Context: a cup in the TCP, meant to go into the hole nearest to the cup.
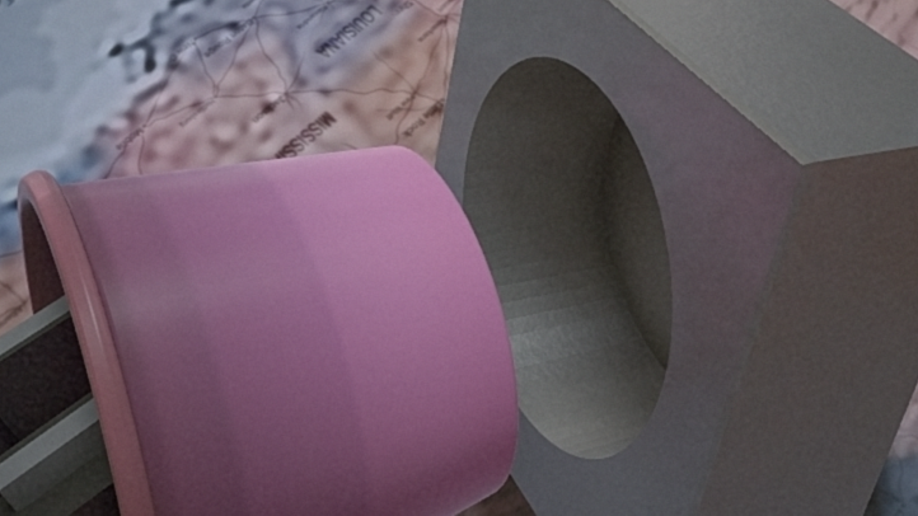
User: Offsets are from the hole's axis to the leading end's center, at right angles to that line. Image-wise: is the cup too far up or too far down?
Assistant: Too far down

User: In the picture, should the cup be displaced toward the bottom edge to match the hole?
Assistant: No

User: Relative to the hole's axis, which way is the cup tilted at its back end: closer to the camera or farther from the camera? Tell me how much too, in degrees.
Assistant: farther, 3.6°

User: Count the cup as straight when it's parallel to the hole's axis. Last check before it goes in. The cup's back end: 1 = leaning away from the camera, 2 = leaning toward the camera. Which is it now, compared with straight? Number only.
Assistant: 1

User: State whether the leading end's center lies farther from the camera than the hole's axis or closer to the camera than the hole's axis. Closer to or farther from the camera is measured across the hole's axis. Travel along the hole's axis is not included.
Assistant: farther

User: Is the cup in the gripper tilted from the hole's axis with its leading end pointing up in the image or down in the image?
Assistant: up

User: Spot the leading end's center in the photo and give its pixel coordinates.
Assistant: (433, 317)

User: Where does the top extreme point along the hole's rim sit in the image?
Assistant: (518, 62)

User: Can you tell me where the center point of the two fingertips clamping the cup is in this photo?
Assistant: (221, 338)

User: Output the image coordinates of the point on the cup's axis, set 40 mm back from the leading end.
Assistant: (175, 400)

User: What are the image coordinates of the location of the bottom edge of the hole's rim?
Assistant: (590, 459)

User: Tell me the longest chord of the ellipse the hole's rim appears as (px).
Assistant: 405 px

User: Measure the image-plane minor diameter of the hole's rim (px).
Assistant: 200 px

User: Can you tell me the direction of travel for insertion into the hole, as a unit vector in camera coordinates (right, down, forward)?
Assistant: [0.85, -0.07, 0.53]

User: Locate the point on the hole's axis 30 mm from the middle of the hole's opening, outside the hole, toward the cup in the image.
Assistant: (384, 285)

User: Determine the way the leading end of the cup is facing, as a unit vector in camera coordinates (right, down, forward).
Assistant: [0.85, -0.19, 0.49]

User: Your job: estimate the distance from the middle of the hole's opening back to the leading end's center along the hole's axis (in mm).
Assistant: 22 mm

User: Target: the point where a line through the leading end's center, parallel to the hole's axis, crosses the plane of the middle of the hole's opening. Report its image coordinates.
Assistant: (553, 294)

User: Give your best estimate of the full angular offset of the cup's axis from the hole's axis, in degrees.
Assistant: 7.2°
